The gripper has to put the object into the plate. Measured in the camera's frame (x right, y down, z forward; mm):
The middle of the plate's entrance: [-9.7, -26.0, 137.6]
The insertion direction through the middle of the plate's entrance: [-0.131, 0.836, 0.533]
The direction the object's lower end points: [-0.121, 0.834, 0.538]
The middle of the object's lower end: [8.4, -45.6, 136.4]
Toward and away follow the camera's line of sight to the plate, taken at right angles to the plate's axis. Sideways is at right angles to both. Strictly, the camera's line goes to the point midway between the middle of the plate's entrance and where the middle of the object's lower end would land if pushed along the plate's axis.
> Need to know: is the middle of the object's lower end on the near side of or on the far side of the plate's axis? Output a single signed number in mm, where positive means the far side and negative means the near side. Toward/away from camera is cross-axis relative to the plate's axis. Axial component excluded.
10.1
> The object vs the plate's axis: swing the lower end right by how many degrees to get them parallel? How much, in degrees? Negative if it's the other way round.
-1
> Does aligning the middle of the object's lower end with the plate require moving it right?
no
